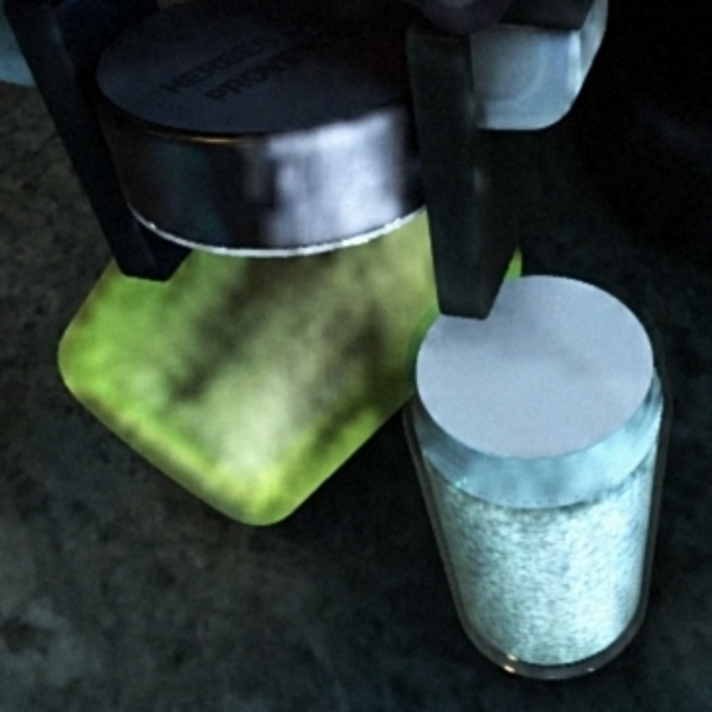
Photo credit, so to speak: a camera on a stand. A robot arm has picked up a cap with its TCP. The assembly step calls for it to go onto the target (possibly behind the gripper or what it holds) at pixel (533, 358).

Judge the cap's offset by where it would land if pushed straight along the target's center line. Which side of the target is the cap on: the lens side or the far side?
the far side
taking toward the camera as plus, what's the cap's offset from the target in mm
-18.9 mm
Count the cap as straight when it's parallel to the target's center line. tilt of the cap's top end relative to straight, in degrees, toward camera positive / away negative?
-11.1°
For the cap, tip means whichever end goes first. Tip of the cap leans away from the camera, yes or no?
No
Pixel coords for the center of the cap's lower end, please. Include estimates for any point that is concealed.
x=295, y=165
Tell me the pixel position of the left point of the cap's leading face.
x=124, y=183
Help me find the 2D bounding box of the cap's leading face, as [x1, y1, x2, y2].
[125, 90, 460, 259]
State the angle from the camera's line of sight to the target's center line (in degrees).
40.3°
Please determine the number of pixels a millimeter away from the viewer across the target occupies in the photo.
5.2
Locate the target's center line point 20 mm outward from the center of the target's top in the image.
x=524, y=259
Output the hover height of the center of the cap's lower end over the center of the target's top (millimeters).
25.9 mm
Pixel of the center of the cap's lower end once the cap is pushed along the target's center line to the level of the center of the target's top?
x=342, y=303
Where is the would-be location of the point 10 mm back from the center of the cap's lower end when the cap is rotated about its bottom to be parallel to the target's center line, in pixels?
x=272, y=98
